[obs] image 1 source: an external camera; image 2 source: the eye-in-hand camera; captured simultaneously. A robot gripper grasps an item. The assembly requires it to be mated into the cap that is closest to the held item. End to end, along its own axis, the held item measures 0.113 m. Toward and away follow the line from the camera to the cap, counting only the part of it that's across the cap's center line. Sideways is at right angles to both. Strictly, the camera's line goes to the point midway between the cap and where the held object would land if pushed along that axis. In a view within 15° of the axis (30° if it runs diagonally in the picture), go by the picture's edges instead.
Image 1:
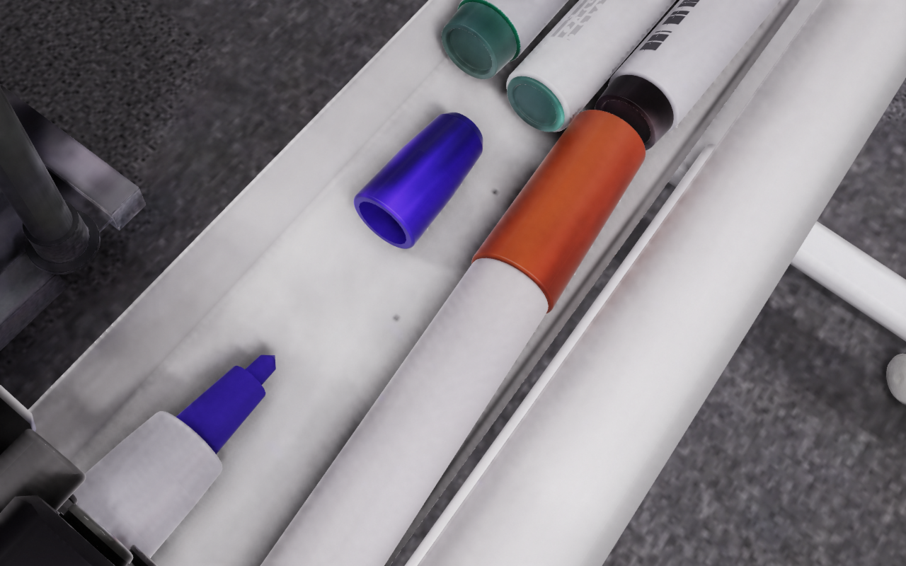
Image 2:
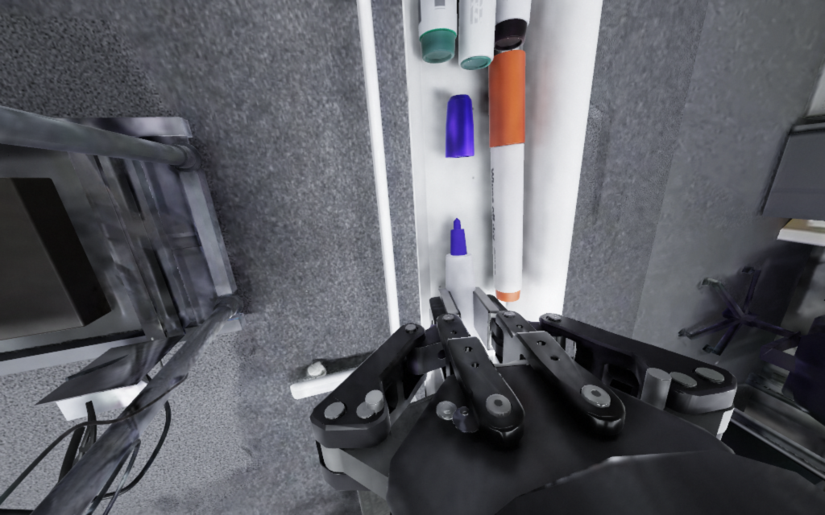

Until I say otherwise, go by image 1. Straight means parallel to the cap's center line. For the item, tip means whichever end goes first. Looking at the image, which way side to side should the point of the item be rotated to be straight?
Left
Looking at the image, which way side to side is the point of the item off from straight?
Right
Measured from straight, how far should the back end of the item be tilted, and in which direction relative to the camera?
8.1°, away from the camera
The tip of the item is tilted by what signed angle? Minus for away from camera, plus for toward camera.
-8.1°
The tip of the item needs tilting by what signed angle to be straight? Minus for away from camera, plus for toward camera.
+8.1°
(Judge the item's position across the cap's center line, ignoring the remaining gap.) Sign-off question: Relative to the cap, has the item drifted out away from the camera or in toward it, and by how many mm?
Out away from the camera, 4 mm
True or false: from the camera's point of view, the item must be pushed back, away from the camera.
False
